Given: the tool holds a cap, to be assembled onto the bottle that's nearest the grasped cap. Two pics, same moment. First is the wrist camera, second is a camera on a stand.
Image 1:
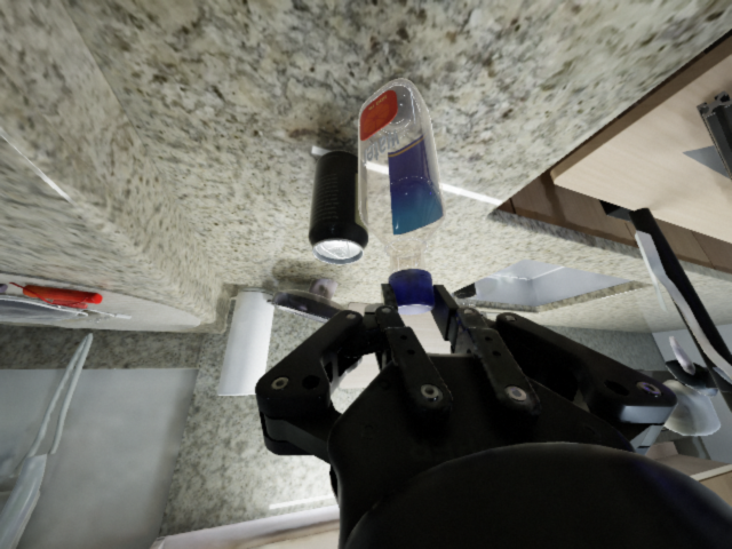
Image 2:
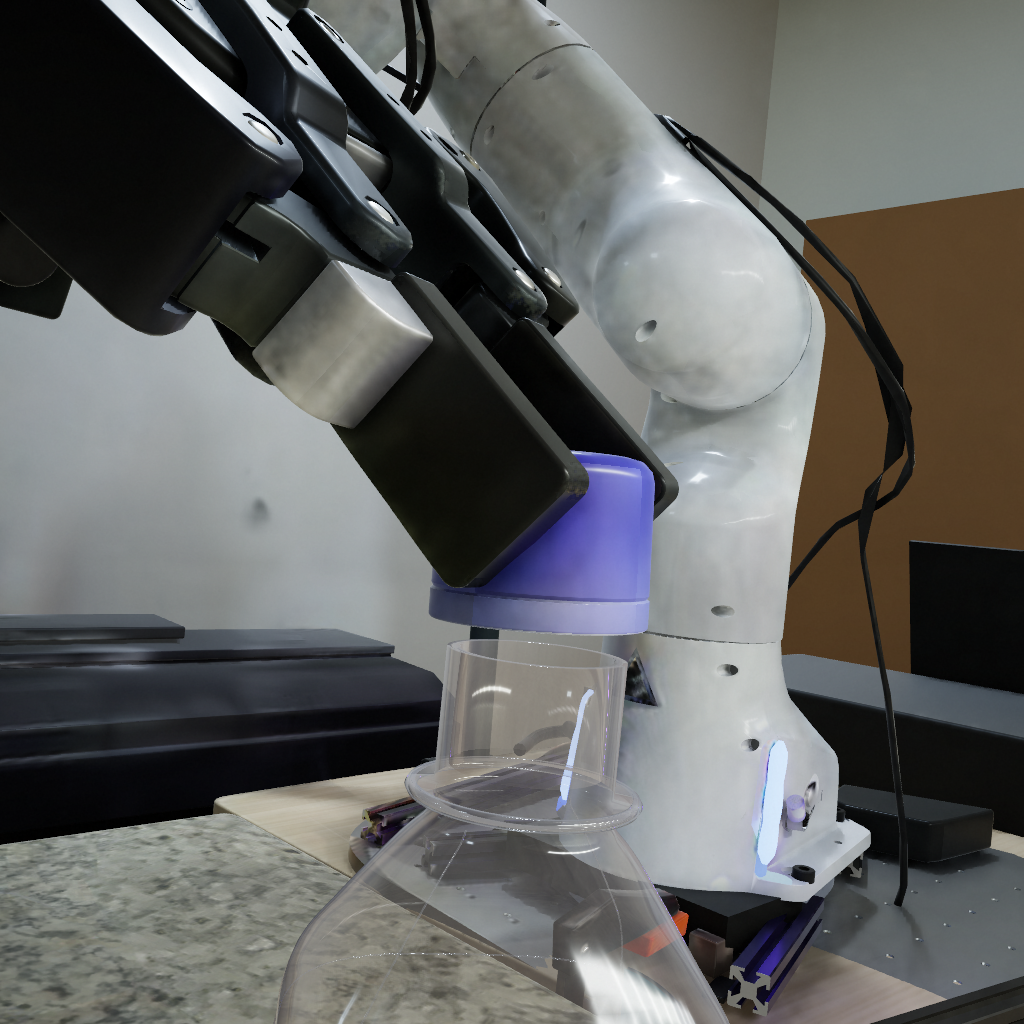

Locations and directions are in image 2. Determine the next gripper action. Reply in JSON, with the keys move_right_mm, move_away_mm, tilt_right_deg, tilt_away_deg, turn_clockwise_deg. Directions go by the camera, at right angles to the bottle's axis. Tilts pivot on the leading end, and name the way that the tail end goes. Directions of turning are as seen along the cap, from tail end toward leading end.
{"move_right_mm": 0.4, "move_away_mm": -0.8, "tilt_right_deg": 2, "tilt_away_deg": -1, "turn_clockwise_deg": 0}
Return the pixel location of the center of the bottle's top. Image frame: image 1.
[408, 272]
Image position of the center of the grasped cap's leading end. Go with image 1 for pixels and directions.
[409, 277]
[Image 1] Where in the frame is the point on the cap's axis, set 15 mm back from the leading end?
[411, 298]
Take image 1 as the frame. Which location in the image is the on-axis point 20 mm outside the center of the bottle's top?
[410, 299]
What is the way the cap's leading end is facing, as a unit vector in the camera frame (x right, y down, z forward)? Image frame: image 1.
[-0.01, -0.91, 0.42]
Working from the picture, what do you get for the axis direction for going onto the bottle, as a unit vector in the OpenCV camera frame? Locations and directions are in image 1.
[-0.01, -0.92, 0.39]
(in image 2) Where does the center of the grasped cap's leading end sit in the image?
[537, 621]
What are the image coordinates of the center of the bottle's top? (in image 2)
[537, 653]
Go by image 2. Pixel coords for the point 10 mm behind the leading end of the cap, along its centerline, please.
[542, 550]
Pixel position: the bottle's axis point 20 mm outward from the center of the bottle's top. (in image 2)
[551, 510]
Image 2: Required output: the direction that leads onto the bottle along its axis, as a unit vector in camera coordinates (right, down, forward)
[-0.10, 1.00, 0.00]
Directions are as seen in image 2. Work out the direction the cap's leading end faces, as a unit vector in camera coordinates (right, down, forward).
[-0.07, 1.00, -0.01]
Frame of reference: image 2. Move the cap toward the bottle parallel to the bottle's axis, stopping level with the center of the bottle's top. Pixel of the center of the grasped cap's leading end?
[534, 652]
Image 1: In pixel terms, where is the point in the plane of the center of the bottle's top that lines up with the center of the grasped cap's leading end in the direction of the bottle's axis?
[409, 272]
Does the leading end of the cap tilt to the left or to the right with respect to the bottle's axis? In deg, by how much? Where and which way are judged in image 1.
0°
